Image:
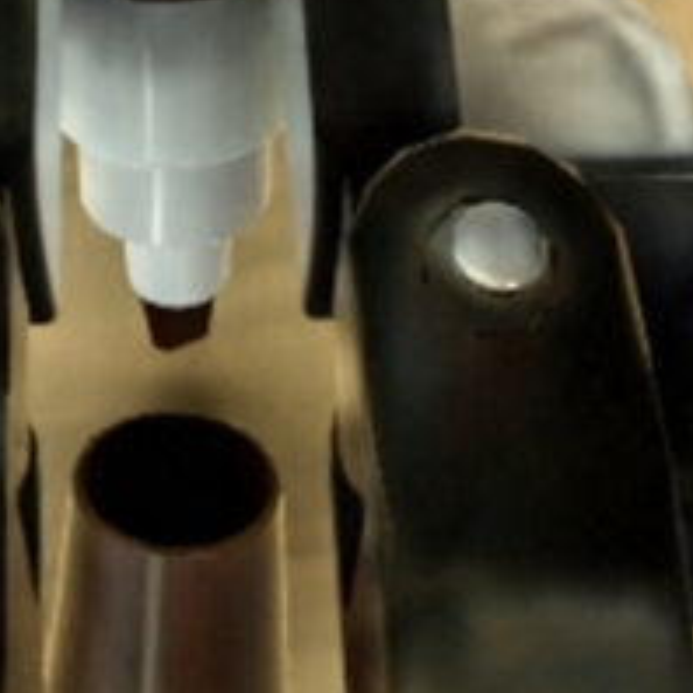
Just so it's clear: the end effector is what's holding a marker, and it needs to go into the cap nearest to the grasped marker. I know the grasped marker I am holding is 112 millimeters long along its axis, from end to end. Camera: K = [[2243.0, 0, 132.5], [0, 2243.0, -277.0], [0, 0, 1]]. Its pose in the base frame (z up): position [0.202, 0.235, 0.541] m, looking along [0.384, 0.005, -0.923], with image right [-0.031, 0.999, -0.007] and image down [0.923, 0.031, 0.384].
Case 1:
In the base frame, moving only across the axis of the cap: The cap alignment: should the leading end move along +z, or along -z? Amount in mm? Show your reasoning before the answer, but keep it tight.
Move right ≈ -0.2 mm, along [0.00, 1.00, 0.05]
Move to the far side ≈ 4.1 mm, along [0.00, 0.05, -1.00]
z: -0.2 × 0.05 + 4.1 × -1.0 = -4.1 mm
Final answer: -z, 4.1 mm

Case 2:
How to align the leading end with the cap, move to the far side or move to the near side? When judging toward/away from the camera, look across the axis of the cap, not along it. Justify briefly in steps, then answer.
Leading end at [185, 348], cap at [176, 478]
Gap along the axis ≈ 14.7 mm
Pushed straight in, it lands at [177, 517]
Its miss has a component of 39.7 px to the near side
Scale that way ≈ 9.75 px/mm
Offset = 39.7 / 9.75 = 4.1 mm
Final answer: Far side

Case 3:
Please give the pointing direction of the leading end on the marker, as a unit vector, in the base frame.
[1.00, 0.07, -0.03]

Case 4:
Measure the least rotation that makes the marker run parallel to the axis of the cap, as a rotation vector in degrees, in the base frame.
[0, -2, -4]

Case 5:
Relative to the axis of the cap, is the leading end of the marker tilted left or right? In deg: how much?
Right, 4 degrees

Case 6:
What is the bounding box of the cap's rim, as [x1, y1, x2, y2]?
[80, 414, 272, 546]

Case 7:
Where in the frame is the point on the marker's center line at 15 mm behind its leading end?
[179, 166]

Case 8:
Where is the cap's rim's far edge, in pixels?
[179, 413]

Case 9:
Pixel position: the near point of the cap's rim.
[173, 547]

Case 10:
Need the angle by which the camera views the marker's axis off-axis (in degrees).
50 degrees

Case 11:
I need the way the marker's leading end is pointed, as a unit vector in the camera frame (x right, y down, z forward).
[0.03, 0.91, 0.41]

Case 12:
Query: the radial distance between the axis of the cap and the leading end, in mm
4.1 mm
